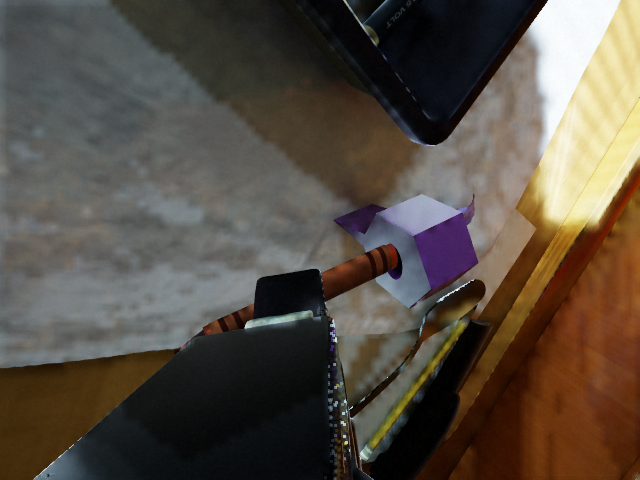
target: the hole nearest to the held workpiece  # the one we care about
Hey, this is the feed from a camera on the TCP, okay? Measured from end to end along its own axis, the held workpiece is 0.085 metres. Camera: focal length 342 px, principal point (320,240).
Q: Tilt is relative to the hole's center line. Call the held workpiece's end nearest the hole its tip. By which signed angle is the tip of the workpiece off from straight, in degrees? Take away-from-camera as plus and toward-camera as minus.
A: -7°
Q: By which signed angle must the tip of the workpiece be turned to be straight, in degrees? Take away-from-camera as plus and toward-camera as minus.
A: +7°
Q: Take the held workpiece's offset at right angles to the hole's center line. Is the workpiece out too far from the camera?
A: No
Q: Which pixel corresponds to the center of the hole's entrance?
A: (392,262)
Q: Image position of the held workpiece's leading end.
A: (393,255)
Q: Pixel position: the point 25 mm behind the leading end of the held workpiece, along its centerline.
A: (337,281)
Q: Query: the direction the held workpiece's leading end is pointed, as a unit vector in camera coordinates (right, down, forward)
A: [0.89, -0.37, 0.28]
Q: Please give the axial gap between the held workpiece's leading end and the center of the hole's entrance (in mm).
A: 5.8 mm
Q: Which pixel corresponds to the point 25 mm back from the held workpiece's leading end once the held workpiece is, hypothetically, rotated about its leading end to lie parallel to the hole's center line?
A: (340,281)
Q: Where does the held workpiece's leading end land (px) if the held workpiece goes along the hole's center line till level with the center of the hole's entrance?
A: (404,249)
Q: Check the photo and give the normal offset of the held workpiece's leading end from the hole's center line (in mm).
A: 12.1 mm
